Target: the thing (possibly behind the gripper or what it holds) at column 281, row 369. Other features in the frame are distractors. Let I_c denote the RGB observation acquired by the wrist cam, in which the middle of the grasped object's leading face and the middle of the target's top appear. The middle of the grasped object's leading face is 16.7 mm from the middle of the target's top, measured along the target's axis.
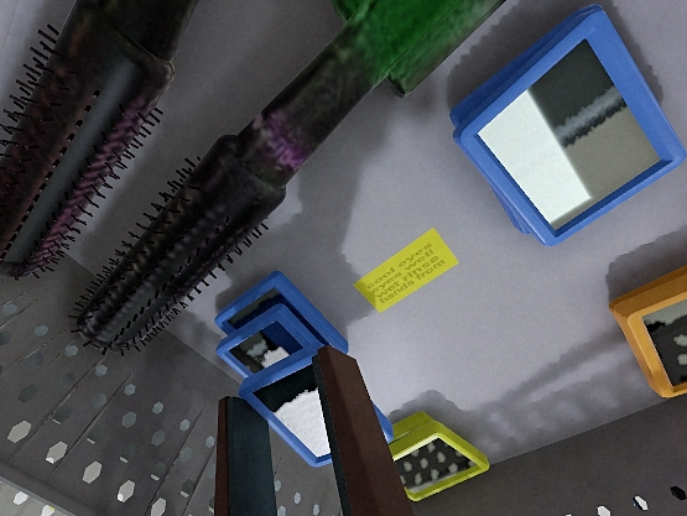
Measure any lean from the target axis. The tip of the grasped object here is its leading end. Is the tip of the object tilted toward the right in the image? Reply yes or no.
yes
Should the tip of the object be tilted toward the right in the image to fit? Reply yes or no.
no
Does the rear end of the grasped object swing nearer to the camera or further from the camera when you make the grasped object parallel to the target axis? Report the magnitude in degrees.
2° further
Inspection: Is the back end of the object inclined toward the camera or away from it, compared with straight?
The back end is inclined 2° toward the camera.
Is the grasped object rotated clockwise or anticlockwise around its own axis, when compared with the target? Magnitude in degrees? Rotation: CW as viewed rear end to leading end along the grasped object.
0°
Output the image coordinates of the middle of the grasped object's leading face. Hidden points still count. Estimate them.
(317, 403)
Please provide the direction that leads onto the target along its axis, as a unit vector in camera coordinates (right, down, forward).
[0.10, -0.48, 0.87]
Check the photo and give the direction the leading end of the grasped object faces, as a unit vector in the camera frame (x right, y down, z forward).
[0.14, -0.45, 0.88]
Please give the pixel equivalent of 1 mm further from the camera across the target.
1.6
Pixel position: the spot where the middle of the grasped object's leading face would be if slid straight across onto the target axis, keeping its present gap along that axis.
(275, 398)
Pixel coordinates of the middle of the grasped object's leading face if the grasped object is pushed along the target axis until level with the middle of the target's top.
(319, 373)
